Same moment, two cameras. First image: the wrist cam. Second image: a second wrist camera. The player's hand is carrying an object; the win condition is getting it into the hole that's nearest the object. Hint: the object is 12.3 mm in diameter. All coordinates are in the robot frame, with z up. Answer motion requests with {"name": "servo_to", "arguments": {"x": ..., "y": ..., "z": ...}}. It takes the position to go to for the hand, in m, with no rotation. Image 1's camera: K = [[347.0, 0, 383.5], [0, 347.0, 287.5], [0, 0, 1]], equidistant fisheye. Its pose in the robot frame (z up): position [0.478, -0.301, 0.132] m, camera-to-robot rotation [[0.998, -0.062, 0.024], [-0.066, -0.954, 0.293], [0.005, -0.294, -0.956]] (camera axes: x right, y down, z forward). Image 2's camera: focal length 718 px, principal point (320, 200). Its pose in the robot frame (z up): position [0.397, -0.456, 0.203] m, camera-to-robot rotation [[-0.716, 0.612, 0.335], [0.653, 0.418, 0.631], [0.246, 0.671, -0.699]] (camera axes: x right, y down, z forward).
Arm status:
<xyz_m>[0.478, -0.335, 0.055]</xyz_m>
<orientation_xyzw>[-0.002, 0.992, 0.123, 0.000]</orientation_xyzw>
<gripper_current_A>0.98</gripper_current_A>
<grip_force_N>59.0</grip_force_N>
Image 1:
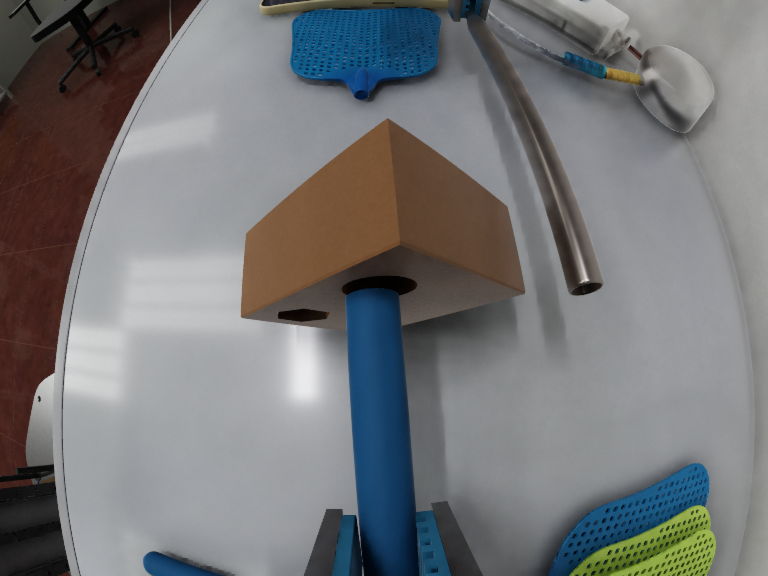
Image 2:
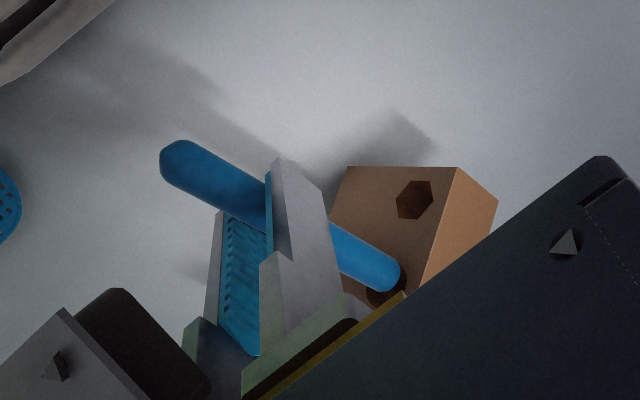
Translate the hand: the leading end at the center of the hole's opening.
{"name": "servo_to", "arguments": {"x": 0.480, "y": -0.334, "z": 0.058}}
